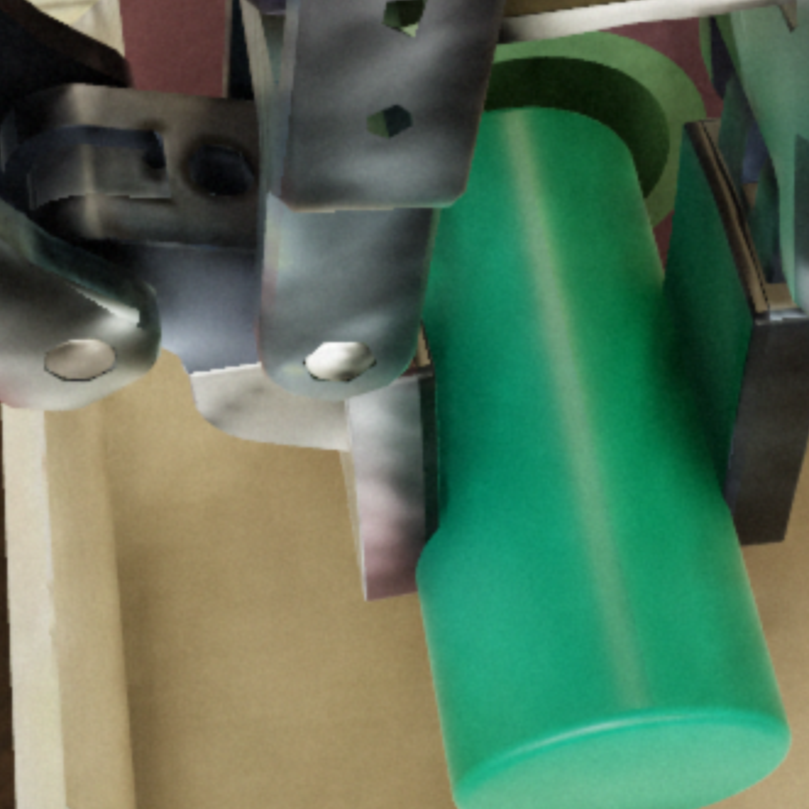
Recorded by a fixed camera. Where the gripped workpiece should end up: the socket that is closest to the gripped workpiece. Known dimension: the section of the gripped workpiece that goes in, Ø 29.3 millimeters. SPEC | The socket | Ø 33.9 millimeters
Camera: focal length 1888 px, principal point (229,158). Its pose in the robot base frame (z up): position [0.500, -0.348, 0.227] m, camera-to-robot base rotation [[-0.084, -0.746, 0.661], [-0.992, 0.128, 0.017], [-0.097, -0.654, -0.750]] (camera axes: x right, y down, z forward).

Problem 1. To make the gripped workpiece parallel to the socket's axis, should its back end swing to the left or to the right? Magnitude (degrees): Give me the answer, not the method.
Right, 1.1°
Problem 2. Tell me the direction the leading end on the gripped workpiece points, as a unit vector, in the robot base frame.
[1.00, 0.03, 0.09]
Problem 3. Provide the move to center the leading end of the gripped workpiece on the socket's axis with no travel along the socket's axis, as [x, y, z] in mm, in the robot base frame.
[0.1, -1.9, 0.2]
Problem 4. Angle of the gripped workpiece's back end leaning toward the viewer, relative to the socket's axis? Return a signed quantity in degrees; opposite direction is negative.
-5.2
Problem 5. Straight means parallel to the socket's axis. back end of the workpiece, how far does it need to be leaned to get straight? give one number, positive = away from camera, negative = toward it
-5.2°
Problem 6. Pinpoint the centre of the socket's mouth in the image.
(507,173)
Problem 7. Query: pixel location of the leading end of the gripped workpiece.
(492,189)
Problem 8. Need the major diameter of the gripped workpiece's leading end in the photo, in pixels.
282 px
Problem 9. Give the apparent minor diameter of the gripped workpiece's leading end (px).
155 px
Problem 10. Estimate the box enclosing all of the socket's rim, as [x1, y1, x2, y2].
[344, 56, 668, 276]
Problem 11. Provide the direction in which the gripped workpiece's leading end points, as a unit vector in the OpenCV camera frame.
[-0.12, -0.80, 0.59]
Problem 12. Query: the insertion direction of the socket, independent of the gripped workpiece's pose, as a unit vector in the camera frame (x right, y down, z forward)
[-0.11, -0.74, 0.66]
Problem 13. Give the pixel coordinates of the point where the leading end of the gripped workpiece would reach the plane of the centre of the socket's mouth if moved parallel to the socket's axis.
(489,177)
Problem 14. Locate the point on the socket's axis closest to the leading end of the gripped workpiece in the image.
(510,185)
